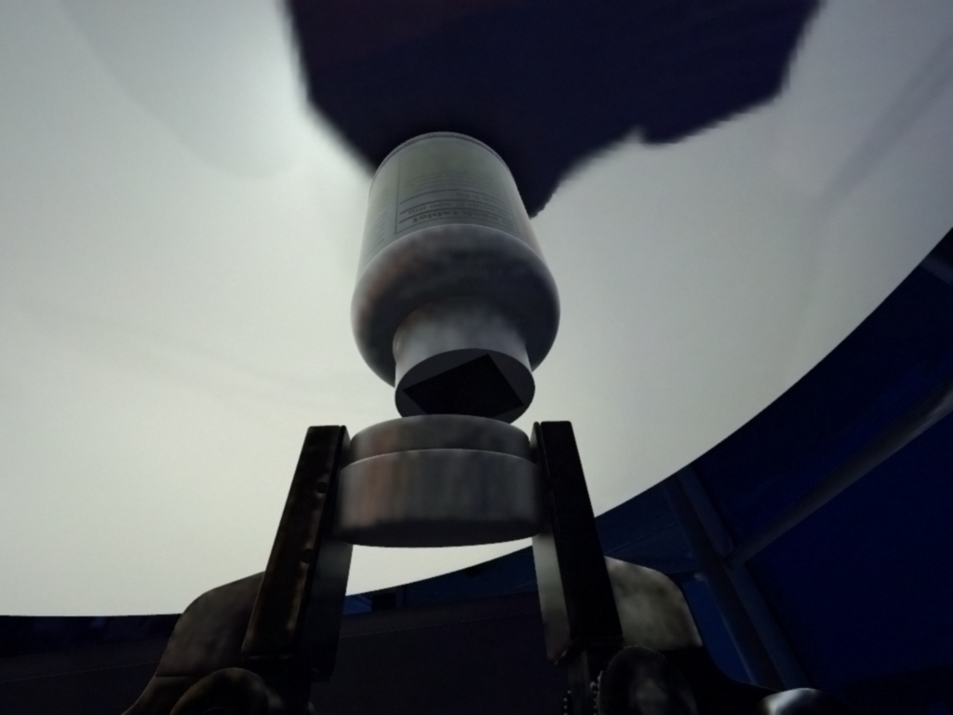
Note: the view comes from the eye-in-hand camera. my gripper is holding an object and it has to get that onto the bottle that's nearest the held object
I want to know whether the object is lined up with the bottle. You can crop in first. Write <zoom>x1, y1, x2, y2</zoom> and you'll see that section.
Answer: <zoom>240, 280, 610, 650</zoom>
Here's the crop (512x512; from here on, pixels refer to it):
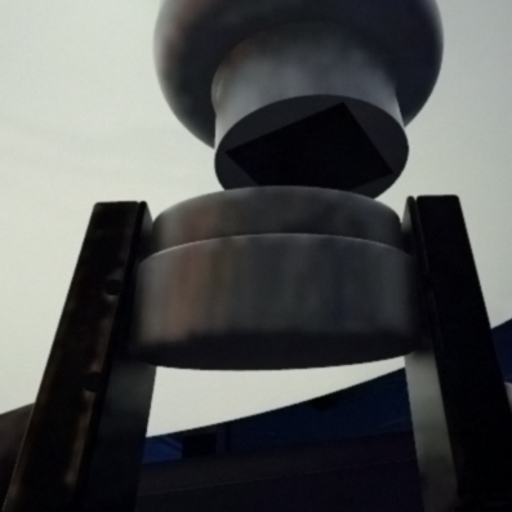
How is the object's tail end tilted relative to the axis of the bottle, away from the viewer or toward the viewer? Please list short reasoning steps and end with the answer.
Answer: If it were straight, the object would be seen about 58° from end-on
It's seen about 72° from end-on
Its tail end leans 72 - 58 = 14° away from the viewer, so its leading end points toward the viewer
Final answer: Away
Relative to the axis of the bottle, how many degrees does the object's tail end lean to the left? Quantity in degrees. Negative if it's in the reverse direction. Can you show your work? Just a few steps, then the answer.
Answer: Leading end at (278,232)
10 mm back along its center line: (278,301)
If it were straight, that would be at (282,295)
The difference has a component of 4.7 px to the left
At about 7.25 px/mm, that's 4.7 / 7.25 = 0.6 mm
Its tail end leans asin(0.6 / 10) = 3° that way, so its leading end points to the right
Final answer: 3
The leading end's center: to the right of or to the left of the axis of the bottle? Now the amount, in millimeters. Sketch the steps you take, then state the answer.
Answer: Leading end at (278,232), bottle at (312,163)
Gap along the axis ≈ 12.3 mm
Pushed straight on, it lands at (275,167)
Its miss has a component of 37.7 px to the left
Scale that way ≈ 6.11 px/mm
Offset = 37.7 / 6.11 = 6.2 mm
Final answer: Left, 6.2 mm
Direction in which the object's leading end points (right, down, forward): [-0.04, -0.87, 0.50]
